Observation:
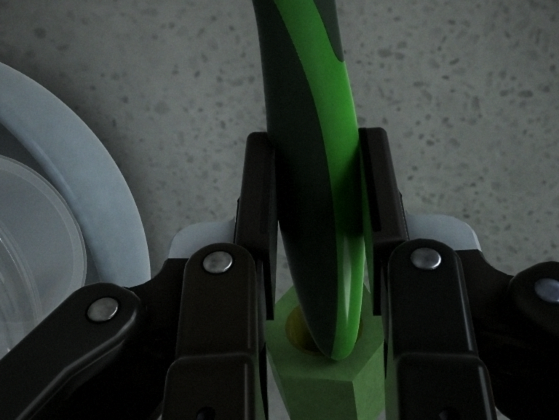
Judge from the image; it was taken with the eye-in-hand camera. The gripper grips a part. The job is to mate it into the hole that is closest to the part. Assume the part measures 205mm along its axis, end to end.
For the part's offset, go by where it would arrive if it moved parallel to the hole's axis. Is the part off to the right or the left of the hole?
It's off to the right.
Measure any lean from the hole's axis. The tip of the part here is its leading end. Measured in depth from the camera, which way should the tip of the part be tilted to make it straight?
Away from the camera
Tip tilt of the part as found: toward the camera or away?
As found, the tip is tilted 16.5° toward the camera.
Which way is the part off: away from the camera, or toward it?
toward
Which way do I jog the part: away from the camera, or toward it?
away
